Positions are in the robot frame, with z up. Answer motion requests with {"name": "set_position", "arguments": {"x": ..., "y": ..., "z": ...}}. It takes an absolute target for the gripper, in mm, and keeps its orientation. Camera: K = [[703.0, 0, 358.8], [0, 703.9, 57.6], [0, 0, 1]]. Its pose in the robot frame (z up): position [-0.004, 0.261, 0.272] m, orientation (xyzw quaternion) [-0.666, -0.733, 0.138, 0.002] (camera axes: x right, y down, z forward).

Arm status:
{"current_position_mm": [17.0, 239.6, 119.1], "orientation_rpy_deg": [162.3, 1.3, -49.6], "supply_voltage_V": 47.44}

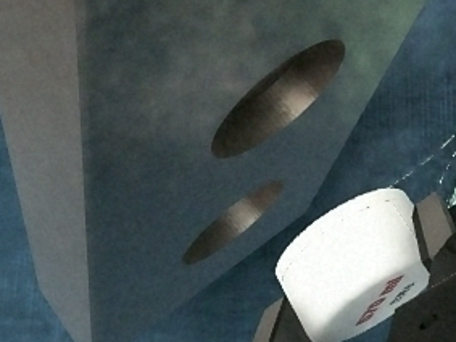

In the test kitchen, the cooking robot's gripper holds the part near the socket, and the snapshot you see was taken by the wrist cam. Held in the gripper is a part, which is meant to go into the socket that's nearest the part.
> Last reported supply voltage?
47.44 V
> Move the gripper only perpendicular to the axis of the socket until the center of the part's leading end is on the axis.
{"name": "set_position", "arguments": {"x": 9.6, "y": 246.2, "z": 126.9}}
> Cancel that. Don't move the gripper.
{"name": "set_position", "arguments": {"x": 17.0, "y": 239.6, "z": 119.1}}
